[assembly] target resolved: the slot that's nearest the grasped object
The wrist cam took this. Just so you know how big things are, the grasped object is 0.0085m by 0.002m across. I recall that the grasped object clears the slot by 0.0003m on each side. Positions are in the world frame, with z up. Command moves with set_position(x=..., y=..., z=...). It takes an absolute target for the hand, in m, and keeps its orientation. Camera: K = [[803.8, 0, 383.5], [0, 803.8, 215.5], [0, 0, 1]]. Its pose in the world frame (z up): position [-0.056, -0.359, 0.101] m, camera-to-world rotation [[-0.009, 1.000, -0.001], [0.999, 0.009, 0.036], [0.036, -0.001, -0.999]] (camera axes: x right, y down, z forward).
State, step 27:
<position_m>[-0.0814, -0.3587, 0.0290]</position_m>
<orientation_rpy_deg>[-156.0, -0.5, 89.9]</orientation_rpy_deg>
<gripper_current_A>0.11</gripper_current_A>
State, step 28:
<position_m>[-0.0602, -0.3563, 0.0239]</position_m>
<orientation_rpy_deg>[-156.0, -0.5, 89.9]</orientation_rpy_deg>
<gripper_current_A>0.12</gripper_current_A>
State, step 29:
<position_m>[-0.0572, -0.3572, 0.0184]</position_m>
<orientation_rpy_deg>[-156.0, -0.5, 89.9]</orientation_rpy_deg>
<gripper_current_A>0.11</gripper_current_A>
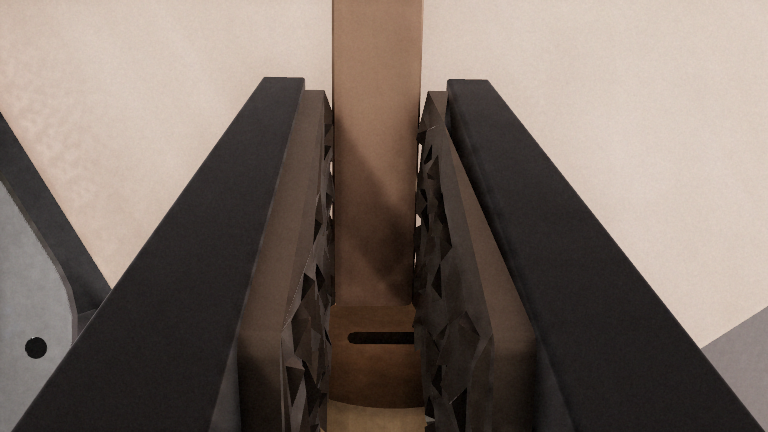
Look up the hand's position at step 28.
[-0.0602, -0.3563, 0.0239]

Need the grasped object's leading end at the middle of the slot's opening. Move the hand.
set_position(x=-0.0531, y=-0.3553, z=0.0146)

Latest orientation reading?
[-156.0, -0.5, 89.9]

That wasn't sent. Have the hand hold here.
set_position(x=-0.0572, y=-0.3572, z=0.0184)
